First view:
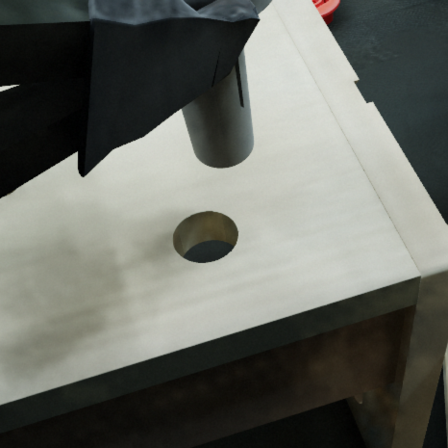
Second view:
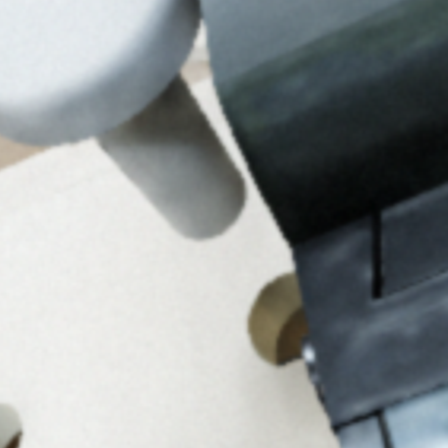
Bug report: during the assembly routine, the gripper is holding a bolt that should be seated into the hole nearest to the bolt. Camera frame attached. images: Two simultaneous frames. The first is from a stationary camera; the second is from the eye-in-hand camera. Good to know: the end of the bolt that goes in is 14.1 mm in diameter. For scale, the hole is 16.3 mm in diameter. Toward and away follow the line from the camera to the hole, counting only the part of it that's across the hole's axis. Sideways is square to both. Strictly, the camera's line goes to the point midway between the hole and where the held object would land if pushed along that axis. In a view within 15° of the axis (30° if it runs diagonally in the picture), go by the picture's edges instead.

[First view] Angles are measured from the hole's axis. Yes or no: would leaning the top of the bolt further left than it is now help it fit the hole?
no

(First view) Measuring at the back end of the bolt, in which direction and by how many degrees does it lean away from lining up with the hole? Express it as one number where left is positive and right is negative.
+2°

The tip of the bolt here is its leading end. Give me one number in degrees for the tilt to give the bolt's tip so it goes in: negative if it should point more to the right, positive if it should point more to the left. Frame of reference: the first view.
+2°

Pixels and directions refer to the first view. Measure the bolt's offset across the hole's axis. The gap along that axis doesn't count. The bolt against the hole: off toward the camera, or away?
away

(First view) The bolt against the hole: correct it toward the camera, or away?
toward the camera

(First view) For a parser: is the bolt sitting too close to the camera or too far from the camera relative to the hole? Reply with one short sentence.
It is too far from the camera.

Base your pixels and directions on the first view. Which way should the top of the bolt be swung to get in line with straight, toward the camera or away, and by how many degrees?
Away from the camera, 5°

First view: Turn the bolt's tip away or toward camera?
toward

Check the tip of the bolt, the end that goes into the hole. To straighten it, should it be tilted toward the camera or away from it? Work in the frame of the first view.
Toward the camera

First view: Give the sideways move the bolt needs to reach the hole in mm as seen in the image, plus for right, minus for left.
-8.2 mm

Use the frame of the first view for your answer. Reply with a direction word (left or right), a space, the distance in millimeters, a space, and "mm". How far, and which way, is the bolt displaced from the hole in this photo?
right 8.2 mm

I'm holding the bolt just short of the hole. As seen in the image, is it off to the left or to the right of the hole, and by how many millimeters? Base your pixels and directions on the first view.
To the right, 8.2 mm
